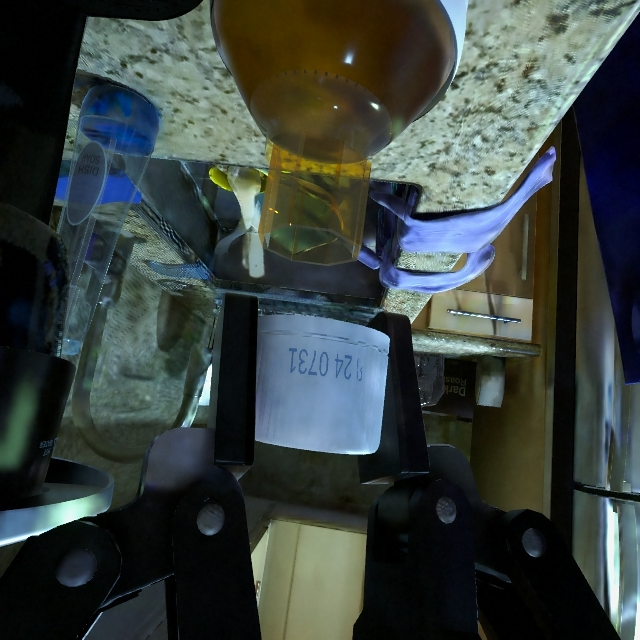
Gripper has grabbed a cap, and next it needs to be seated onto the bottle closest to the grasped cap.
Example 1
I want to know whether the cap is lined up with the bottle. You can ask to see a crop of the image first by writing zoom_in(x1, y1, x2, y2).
zoom_in(190, 180, 510, 500)
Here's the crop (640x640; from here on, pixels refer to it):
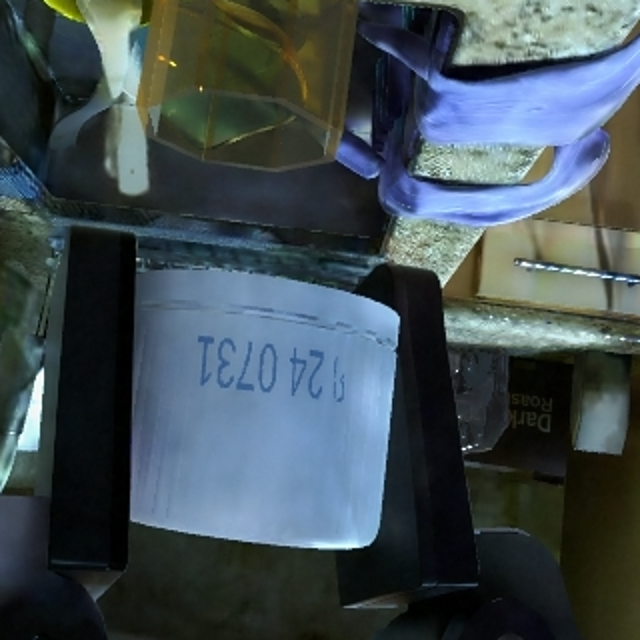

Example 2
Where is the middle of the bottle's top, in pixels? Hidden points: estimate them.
(239, 134)

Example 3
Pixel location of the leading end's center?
(263, 301)

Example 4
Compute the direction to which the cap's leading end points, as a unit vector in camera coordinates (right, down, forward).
[0.13, -0.97, 0.20]

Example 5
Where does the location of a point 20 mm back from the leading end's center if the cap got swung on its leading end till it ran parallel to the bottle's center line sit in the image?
(237, 482)

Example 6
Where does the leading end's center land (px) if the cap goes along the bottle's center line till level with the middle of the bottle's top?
(287, 132)

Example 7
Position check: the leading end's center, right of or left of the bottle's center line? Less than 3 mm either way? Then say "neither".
Right

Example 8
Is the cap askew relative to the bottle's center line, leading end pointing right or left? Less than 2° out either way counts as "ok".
ok

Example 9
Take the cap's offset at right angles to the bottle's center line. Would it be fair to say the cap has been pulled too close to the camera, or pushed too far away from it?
pulled
